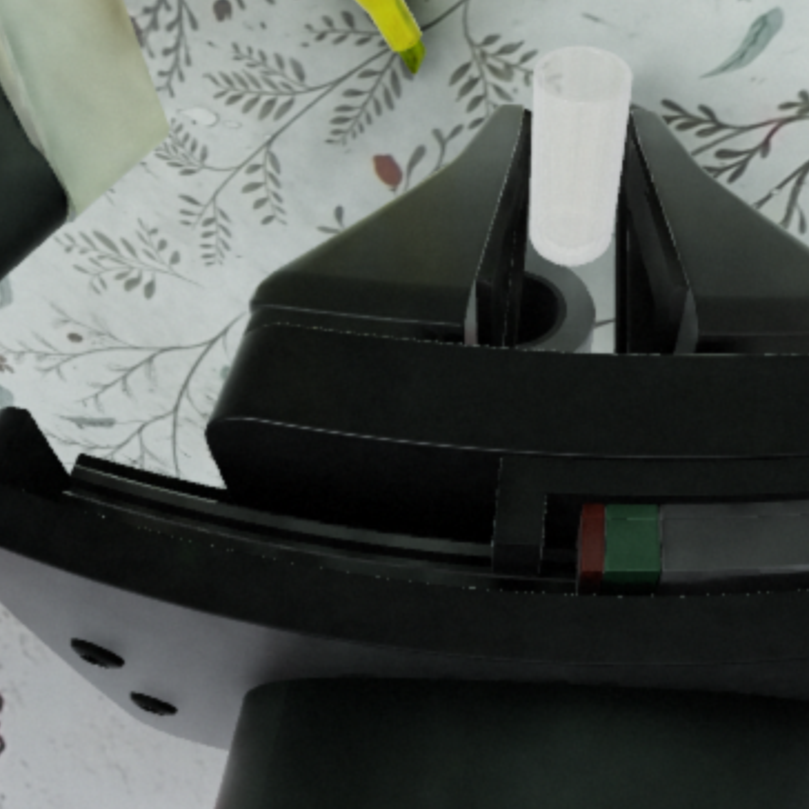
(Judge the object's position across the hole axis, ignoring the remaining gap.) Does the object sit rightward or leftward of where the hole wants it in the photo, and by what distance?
Rightward, 10.3 mm
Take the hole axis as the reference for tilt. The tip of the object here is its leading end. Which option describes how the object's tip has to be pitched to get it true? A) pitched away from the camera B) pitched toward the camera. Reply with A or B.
B
